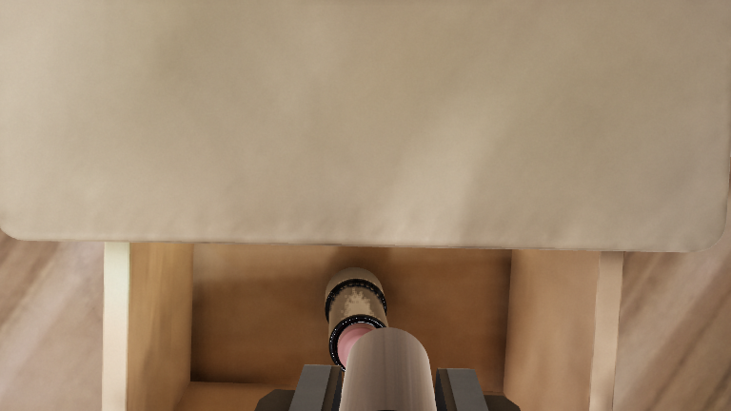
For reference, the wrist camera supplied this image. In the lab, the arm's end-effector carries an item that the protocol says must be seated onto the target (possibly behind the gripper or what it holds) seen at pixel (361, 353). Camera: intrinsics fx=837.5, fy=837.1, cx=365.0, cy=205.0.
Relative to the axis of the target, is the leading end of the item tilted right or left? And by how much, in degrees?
3.4° right

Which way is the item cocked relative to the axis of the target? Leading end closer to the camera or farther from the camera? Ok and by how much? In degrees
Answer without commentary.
0.8° farther

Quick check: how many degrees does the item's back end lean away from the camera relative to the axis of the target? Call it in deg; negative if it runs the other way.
-0.8
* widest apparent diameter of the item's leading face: 83 px
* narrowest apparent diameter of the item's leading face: 81 px
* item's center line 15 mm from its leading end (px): (387, 388)
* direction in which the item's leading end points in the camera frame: [0.03, -0.08, 1.00]

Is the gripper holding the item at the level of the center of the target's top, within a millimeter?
no
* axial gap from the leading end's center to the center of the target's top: 15.2 mm
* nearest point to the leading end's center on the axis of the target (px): (363, 371)
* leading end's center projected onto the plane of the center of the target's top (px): (384, 350)
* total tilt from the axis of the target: 3.5°
